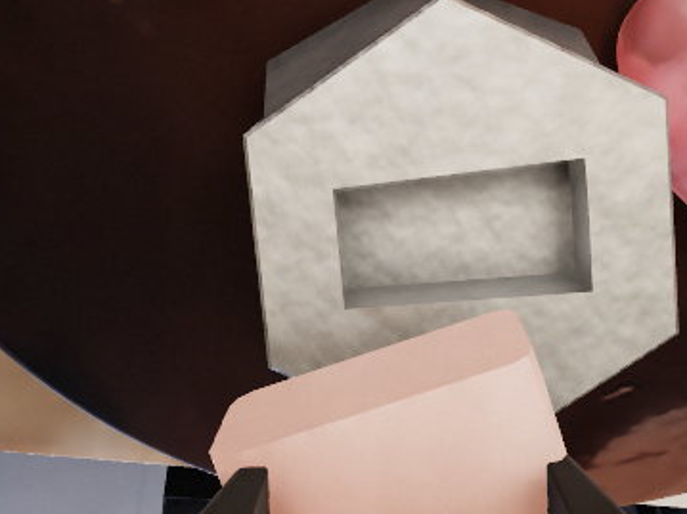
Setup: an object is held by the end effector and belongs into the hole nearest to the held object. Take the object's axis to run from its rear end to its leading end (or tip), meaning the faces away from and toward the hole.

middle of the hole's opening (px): (463, 236)
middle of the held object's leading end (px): (393, 419)
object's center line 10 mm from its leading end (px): (394, 454)
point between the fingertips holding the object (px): (406, 496)
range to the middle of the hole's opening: 13.9 cm
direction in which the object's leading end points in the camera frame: [0.05, -0.11, 0.99]

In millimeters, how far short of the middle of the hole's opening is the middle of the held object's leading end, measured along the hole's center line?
Unclear from nearly end-on: about 22 to 37 mm. A look from the side would settle it.

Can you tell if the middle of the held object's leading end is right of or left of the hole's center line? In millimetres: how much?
16.2 mm left

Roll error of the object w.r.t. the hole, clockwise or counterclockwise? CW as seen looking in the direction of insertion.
counterclockwise

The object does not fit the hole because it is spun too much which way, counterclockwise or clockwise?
counterclockwise

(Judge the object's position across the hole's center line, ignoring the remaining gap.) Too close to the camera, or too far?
Too far.

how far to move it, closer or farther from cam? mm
closer, 15.7 mm

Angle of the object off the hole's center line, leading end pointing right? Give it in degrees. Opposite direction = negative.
1

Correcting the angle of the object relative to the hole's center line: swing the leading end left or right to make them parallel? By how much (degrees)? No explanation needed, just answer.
1 degree left
